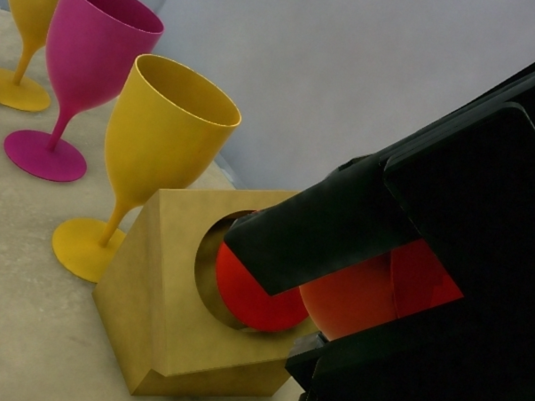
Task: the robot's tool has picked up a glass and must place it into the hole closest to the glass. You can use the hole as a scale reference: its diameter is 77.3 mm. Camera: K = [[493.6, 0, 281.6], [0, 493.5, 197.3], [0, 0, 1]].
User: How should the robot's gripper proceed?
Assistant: Tilt the glass's rear end 5° up in the image, pivoting on its leading end. Move the glass 2 mm up in the image and 8 mm towards the camera. Then push it straight in.
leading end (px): (273, 269)
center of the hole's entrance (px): (253, 269)
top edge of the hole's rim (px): (244, 210)
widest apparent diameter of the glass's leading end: 122 px
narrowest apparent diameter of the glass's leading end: 109 px
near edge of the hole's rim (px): (194, 279)
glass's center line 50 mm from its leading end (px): (312, 270)
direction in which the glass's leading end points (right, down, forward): [-0.43, 0.11, 0.89]
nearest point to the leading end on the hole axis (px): (261, 268)
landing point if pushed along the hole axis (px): (265, 270)
